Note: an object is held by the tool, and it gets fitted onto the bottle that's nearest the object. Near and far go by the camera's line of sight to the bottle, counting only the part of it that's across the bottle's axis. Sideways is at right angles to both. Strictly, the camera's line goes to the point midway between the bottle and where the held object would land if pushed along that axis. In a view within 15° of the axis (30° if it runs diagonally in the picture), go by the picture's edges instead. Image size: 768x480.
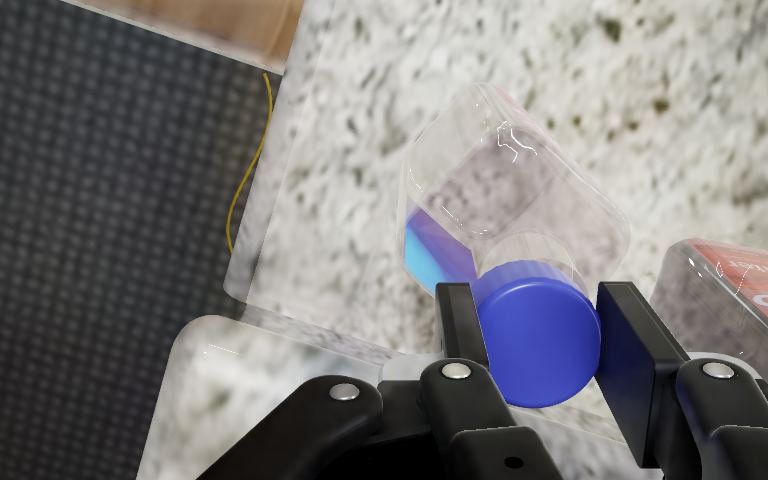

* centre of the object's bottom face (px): [523, 323]
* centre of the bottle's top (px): [537, 306]
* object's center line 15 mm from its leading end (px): [534, 343]
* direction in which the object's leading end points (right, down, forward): [0.01, -0.19, 0.98]
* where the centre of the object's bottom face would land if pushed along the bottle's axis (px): [516, 303]
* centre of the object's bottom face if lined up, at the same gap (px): [545, 325]
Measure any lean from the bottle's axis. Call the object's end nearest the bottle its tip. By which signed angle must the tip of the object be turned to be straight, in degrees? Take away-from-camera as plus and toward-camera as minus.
-6°
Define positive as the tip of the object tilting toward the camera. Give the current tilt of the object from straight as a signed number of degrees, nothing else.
-6
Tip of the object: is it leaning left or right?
Left.
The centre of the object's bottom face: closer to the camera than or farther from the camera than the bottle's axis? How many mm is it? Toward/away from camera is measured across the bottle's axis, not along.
closer, 2.4 mm
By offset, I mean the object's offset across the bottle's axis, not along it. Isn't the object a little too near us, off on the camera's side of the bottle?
Yes
